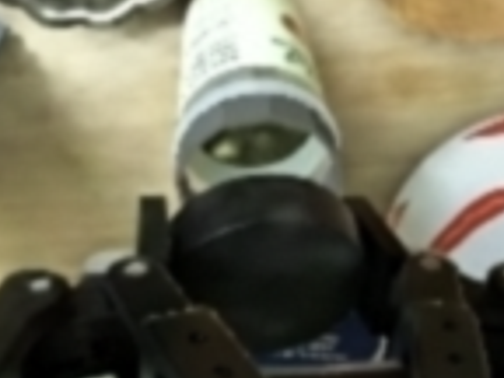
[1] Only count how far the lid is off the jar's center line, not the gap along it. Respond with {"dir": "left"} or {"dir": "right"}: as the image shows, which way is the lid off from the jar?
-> {"dir": "left"}

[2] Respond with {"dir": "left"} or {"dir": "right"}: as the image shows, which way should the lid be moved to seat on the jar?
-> {"dir": "right"}

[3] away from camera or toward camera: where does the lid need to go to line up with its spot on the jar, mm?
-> toward camera, 8.9 mm

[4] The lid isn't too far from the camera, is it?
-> Yes, it is.

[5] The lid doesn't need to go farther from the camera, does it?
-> No, it doesn't.

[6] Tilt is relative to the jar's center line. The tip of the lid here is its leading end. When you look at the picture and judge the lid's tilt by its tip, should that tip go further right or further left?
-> The tip should go further right.
